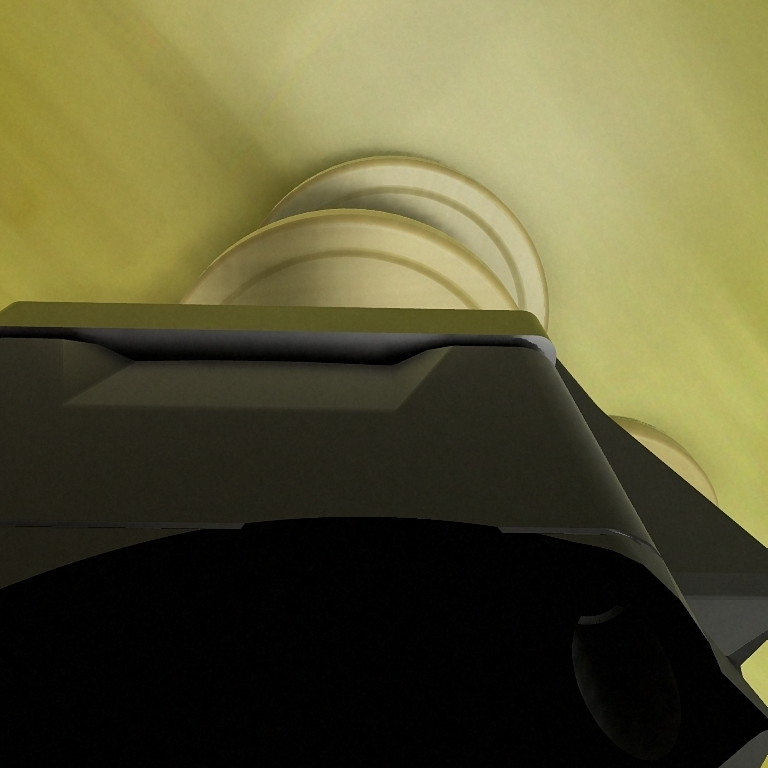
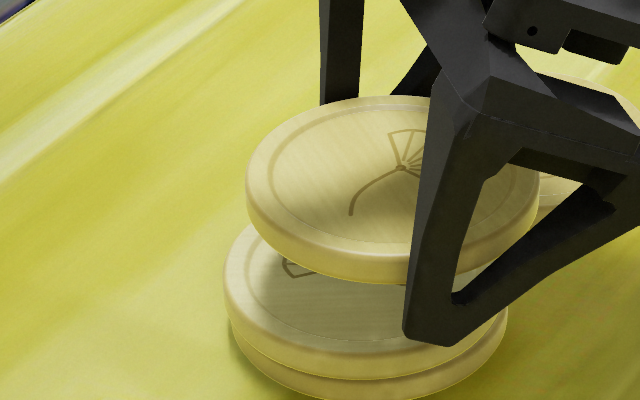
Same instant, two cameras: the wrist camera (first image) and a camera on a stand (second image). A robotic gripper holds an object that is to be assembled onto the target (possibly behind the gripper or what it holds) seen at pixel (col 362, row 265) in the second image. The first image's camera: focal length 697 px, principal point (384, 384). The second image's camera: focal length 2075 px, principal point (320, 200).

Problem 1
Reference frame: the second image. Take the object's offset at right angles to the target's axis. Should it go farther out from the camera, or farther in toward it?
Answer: Farther out from the camera, 6.4 mm.
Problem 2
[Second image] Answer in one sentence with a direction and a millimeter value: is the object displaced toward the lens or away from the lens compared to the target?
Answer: It is displaced 6.4 mm toward the lens.
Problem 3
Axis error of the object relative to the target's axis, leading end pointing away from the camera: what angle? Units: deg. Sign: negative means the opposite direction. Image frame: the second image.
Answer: -1
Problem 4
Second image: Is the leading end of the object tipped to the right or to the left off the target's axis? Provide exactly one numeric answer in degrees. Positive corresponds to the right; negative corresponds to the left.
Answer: 0
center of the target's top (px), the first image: (390, 325)
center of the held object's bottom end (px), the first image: (351, 392)
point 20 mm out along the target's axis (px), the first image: (391, 355)
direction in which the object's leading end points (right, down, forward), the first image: [-0.01, -0.41, 0.91]
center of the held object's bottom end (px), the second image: (392, 199)
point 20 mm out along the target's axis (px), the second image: (361, 206)
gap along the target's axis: 26.6 mm
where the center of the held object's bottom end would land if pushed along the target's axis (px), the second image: (392, 279)
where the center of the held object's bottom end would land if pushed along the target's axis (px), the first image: (355, 347)
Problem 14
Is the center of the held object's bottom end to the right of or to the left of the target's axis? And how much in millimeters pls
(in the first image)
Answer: left, 8.3 mm
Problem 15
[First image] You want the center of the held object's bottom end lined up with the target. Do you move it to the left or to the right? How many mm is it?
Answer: right, 8.3 mm
